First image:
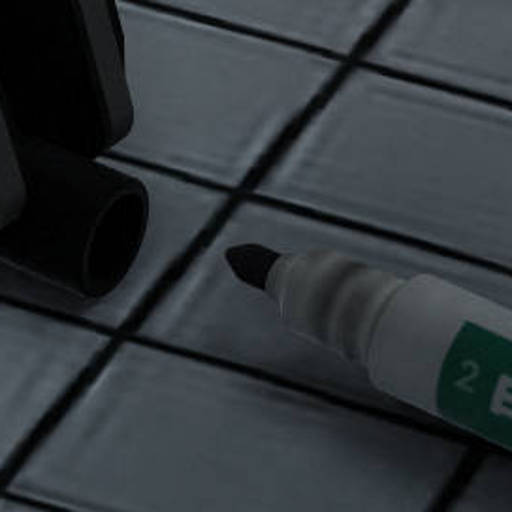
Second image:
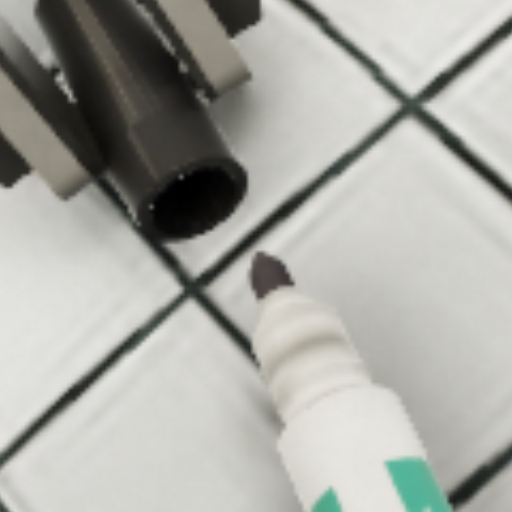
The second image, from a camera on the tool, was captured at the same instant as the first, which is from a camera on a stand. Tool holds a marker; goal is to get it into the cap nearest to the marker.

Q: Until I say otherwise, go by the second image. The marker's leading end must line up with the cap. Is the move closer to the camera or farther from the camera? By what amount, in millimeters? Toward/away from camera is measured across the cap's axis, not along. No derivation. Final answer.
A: 2.2 mm farther
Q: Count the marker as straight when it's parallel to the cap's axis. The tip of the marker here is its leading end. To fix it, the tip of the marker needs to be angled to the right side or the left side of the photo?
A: It needs to be angled to the left side.
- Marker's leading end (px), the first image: (227, 252)
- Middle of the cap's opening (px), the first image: (115, 239)
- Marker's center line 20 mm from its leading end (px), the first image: (362, 312)
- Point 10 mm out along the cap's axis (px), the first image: (184, 268)
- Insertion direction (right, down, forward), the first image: [-0.81, -0.39, 0.44]
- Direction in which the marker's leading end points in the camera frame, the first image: [-0.77, -0.40, 0.50]
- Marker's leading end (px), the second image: (258, 253)
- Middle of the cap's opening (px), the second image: (193, 201)
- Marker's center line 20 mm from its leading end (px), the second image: (318, 381)
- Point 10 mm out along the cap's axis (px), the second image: (225, 256)
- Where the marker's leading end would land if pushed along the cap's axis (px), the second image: (213, 178)
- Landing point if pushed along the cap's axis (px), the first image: (134, 213)
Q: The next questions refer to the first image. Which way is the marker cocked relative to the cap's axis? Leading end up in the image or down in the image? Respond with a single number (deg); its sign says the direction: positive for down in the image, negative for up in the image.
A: -1
